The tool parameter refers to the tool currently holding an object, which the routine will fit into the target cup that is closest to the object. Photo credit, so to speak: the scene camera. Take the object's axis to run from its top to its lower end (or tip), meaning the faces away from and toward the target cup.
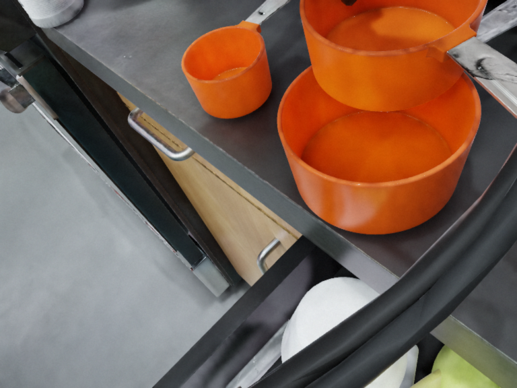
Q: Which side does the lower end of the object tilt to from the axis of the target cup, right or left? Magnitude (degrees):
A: 0°

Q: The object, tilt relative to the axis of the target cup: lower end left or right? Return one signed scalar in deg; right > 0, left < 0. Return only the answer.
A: 0

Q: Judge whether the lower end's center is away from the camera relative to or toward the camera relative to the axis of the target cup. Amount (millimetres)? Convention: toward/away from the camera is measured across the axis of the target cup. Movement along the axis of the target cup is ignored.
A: away, 28 mm

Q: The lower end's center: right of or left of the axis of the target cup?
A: right

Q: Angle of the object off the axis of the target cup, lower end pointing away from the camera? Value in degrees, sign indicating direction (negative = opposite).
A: 3

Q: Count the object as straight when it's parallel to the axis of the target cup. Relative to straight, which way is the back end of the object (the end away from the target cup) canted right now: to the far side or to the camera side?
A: Camera side
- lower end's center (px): [386, 56]
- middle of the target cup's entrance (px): [372, 106]
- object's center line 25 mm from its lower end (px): [388, 10]
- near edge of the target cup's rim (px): [370, 182]
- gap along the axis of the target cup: 5 mm
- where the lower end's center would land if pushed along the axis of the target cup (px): [386, 64]
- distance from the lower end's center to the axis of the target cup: 28 mm
